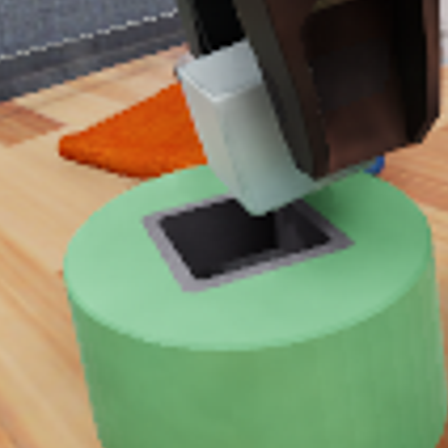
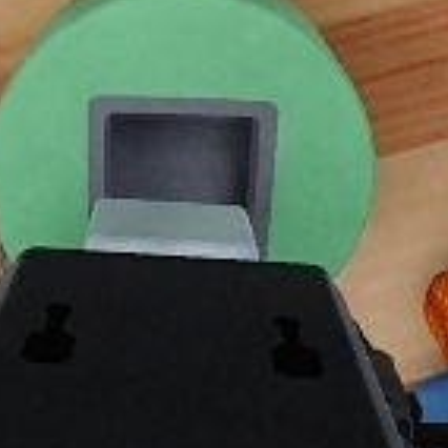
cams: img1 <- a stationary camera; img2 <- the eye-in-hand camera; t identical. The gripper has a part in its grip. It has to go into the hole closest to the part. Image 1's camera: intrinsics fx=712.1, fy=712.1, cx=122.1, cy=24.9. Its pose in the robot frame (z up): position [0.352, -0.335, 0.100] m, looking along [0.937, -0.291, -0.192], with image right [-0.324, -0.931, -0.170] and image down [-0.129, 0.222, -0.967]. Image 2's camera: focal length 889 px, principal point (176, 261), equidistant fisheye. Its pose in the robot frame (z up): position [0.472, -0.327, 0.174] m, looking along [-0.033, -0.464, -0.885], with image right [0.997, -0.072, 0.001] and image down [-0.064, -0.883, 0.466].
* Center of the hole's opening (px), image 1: (238, 229)
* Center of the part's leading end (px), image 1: (288, 167)
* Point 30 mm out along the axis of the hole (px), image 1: (215, 81)
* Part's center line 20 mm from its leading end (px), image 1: (258, 72)
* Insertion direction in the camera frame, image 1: [0.17, 0.97, 0.19]
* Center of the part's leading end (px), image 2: (166, 271)
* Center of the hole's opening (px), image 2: (180, 186)
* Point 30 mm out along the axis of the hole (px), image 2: (181, 268)
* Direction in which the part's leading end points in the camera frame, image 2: [0.00, -0.31, 0.95]
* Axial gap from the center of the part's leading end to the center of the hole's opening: 10.6 mm
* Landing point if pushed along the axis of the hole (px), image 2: (167, 243)
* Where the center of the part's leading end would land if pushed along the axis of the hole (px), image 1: (295, 218)

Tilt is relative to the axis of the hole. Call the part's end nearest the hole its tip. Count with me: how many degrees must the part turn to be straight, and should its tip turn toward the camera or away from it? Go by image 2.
9.9 degrees, toward the camera.

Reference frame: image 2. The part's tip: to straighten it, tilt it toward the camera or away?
Toward, by 9.9°.

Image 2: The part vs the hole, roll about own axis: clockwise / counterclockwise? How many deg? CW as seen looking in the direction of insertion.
Clockwise, 1.7°

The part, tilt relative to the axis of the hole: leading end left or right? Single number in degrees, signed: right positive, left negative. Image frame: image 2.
0.0

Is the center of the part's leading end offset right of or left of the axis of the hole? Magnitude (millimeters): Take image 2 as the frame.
Left, 2.2 mm

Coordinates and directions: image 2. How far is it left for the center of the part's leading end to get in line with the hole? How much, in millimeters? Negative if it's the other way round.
-2.2

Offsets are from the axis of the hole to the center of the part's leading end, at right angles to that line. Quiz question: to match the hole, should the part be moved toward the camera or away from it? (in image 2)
Toward it

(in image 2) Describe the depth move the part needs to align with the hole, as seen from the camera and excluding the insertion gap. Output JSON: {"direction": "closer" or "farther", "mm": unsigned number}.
{"direction": "closer", "mm": 11.1}

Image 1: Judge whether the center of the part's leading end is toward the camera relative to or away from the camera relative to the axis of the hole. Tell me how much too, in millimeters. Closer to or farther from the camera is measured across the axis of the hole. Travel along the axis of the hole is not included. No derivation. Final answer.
Away, 2.1 mm

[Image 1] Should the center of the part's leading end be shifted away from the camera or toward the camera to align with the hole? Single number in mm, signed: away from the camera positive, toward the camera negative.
-2.1

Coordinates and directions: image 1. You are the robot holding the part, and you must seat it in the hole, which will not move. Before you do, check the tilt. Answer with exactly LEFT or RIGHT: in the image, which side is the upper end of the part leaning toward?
LEFT

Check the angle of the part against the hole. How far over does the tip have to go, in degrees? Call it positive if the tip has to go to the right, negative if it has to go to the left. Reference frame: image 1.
-9.2°
